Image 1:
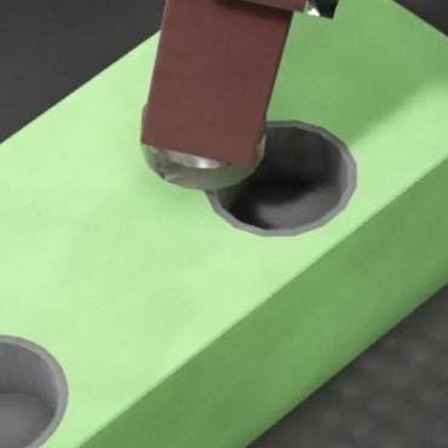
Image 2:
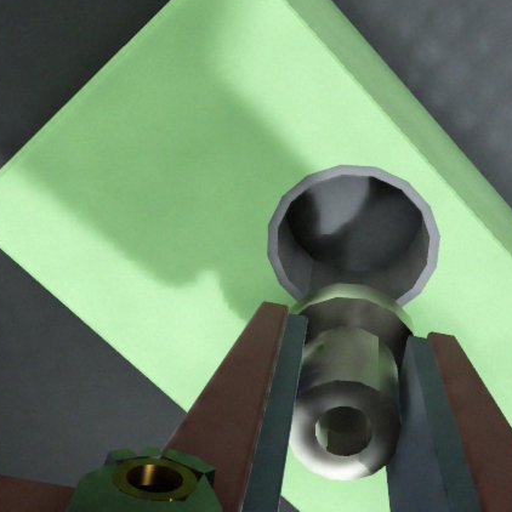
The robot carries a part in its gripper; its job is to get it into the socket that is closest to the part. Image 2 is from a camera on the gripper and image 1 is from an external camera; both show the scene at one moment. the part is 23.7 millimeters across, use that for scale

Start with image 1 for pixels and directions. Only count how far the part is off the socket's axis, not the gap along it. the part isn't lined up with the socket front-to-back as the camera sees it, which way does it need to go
forward, toward the camera
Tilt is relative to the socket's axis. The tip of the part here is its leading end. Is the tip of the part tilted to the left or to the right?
The tip is tilted to the left.
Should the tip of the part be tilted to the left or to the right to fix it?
The tip should be tilted to the right.
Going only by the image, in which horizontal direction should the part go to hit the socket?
Rightward
